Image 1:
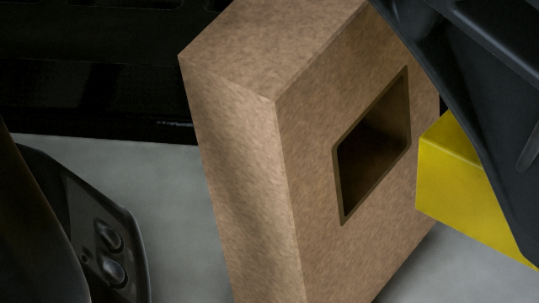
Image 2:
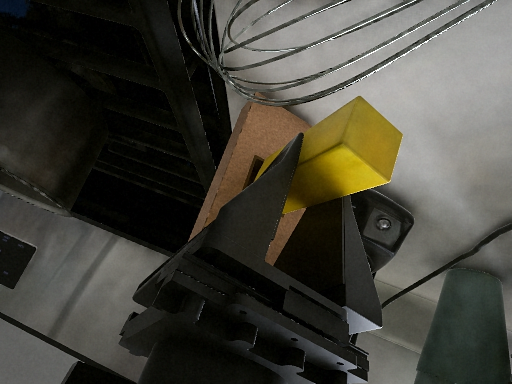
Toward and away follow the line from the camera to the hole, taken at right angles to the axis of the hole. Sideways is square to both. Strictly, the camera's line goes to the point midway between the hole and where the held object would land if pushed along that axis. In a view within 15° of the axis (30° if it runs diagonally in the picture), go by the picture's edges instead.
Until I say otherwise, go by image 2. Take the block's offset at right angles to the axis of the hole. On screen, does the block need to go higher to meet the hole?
Yes
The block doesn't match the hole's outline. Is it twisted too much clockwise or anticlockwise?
clockwise
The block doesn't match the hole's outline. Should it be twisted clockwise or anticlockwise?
anticlockwise
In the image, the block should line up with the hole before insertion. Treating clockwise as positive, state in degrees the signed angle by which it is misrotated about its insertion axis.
+8°
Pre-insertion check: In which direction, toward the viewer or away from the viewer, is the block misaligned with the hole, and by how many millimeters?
Toward the viewer, 9 mm
